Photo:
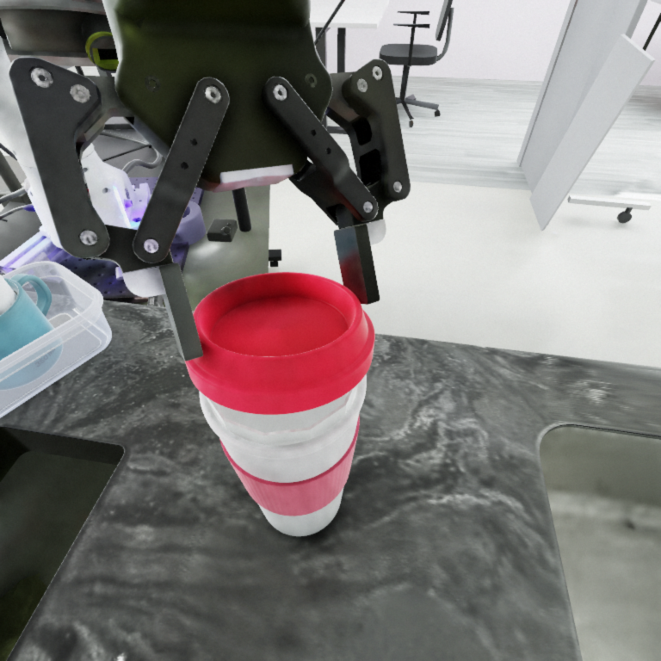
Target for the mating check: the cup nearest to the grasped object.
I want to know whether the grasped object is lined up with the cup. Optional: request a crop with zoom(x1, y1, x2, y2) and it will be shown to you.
zoom(80, 210, 390, 520)
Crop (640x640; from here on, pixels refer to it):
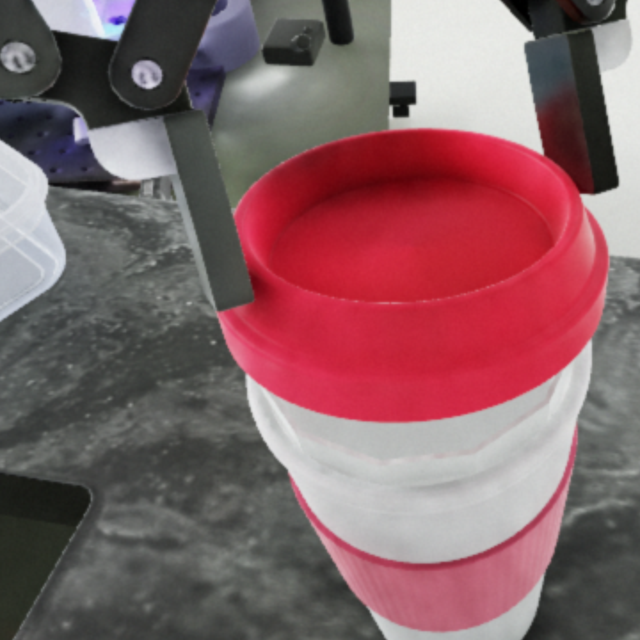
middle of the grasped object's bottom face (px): (417, 284)
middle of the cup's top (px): (417, 321)
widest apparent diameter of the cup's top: 321 px
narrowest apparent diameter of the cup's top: 247 px
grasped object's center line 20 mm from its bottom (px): (411, 214)
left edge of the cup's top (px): (254, 346)
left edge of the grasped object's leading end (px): (222, 306)
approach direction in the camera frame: [0.01, 0.69, 0.72]
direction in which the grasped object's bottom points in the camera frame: [0.00, 0.83, 0.56]
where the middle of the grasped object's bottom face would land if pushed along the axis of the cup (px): (422, 322)
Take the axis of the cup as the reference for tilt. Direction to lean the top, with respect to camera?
Toward the camera.
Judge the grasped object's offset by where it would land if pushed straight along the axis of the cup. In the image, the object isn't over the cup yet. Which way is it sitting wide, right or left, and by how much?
Right, 1 mm
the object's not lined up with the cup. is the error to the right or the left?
to the right
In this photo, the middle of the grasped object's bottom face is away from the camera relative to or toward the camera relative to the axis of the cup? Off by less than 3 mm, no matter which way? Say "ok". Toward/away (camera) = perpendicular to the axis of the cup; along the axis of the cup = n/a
ok
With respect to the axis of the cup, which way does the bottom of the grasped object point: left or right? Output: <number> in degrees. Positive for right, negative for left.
-3
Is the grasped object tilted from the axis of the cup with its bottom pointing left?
yes
